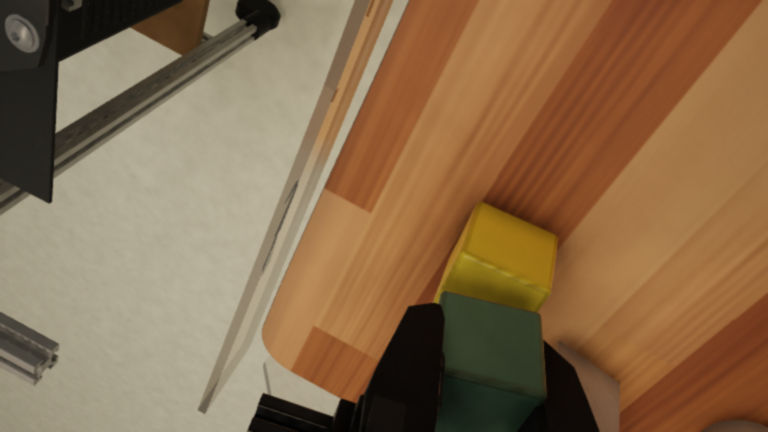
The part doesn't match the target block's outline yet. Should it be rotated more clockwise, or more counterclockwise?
It should be rotated more clockwise.

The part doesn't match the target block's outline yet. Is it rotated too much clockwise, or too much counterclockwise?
It's rotated too much counterclockwise.

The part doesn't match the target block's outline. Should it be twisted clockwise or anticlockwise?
clockwise

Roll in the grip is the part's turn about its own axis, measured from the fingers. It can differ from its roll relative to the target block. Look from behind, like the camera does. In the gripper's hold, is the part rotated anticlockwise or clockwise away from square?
It's rotated anticlockwise by 8 degrees.

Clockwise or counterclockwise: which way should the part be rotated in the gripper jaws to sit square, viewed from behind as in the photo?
Clockwise

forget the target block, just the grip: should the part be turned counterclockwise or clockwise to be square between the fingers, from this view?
clockwise

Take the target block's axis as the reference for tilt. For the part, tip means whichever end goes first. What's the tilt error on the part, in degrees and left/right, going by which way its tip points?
8° left

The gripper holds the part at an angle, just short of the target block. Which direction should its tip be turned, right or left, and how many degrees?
Right, 8 degrees

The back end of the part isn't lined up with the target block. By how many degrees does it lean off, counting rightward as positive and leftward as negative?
+8°
